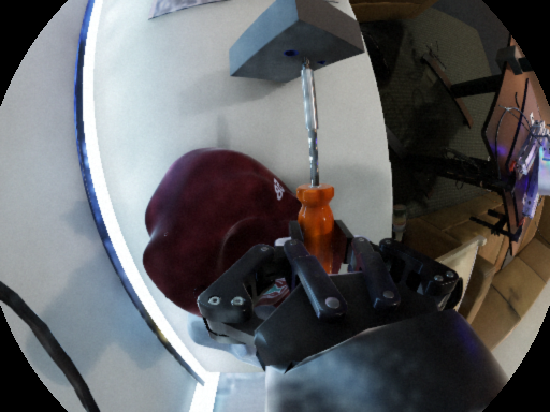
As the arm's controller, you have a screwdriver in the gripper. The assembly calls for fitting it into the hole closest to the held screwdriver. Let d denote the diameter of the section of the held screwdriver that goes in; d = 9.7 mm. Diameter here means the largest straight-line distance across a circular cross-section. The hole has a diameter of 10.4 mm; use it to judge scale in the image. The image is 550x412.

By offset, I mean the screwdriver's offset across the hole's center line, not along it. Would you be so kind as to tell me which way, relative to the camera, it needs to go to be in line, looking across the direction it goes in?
Away from the camera
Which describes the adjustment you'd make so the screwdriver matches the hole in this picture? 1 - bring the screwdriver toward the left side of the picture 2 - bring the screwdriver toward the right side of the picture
1
